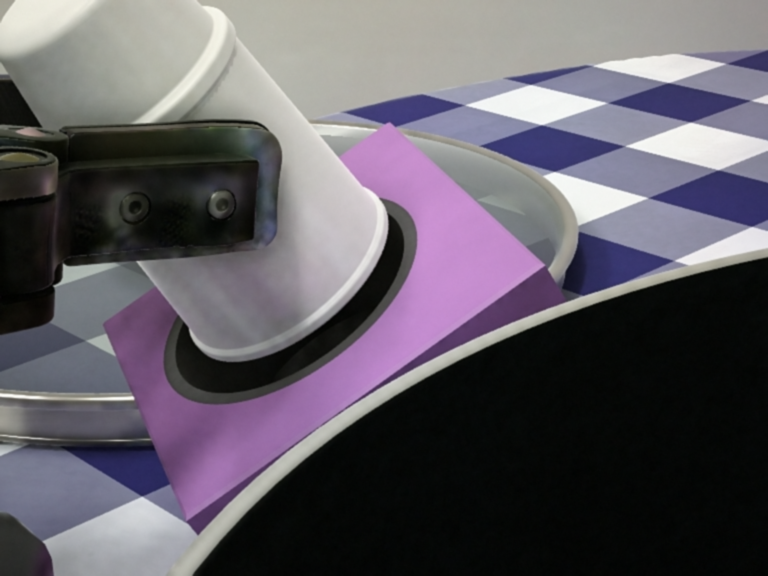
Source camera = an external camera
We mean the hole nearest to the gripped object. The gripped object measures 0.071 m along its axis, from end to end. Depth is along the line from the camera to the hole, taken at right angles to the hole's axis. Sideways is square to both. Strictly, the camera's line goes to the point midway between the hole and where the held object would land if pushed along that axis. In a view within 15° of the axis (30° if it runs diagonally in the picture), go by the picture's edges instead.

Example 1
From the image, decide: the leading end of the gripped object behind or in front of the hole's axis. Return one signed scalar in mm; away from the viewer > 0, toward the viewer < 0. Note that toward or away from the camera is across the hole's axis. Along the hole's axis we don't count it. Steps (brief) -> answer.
Leading end at (289, 274), hole at (287, 295)
Gap along the axis ≈ 2.8 mm
Pushed straight in, it lands at (296, 284)
Its miss has a component of 3.1 px away from the viewer
Scale that way ≈ 2.49 px/mm
Offset = 3.1 / 2.49 = 1.2 mm
So: 1.2
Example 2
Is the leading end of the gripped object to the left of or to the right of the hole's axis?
Right
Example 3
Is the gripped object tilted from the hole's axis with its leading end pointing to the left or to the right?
Right
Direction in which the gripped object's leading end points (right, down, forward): [0.52, 0.68, 0.51]
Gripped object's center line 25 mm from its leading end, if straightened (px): (219, 175)
